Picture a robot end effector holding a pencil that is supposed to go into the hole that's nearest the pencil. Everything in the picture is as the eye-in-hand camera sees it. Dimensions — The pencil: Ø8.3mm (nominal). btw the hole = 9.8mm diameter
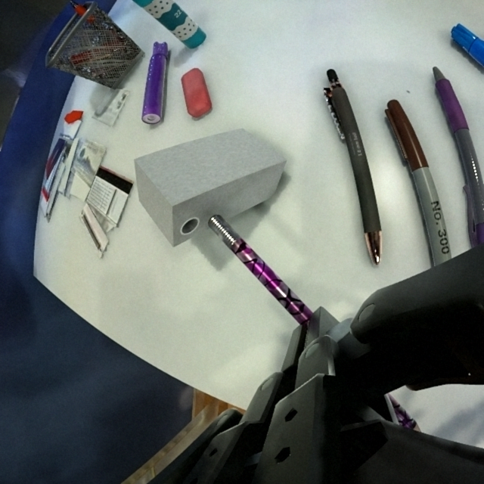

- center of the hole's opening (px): (189, 226)
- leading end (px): (213, 219)
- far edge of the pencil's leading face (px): (215, 222)
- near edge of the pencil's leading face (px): (211, 216)
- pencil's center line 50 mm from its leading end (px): (281, 291)
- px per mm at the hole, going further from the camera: 1.0
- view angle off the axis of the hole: 59°
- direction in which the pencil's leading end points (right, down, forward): [-0.64, -0.68, 0.35]
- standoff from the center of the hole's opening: 4 mm
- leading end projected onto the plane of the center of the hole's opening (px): (209, 214)

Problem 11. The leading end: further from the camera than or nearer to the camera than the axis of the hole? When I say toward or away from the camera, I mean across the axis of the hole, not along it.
further

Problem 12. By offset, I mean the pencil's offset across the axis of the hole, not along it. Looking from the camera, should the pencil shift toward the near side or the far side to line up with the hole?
Near side

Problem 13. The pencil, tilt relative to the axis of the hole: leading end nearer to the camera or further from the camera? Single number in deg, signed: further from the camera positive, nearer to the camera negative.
0
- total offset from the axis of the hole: 12 mm
